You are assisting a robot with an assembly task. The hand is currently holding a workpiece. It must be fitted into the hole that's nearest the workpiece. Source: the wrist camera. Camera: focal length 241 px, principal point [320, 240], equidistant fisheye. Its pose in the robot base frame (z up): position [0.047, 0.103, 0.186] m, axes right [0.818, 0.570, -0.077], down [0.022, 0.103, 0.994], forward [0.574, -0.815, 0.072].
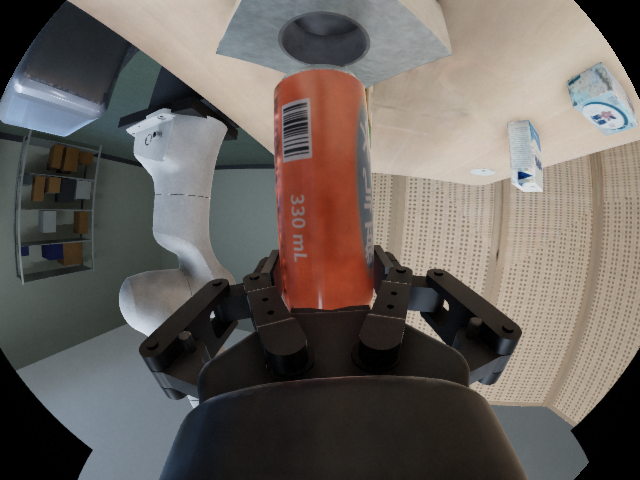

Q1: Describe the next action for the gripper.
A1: Tilt the workpiece's tail end 7.1° left and 3.7° to the near side, pivoting on its leading end. Then guide it straight in.

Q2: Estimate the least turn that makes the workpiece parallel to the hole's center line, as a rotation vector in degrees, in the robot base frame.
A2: [1, -8, 0]

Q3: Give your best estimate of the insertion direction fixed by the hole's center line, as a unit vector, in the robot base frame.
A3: [0.00, 0.00, -1.00]

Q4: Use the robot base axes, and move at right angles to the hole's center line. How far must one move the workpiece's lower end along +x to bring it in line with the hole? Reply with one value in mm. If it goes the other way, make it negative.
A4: 0.1
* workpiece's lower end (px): [318, 83]
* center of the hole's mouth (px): [323, 43]
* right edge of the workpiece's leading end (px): [357, 83]
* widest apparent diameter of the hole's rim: 85 px
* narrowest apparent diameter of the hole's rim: 52 px
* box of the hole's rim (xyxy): [281, 14, 366, 66]
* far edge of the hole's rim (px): [321, 66]
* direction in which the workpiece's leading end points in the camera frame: [-0.04, -0.99, -0.14]
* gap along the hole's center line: 36.2 mm
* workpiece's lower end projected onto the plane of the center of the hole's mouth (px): [323, 43]
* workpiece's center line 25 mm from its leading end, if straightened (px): [315, 116]
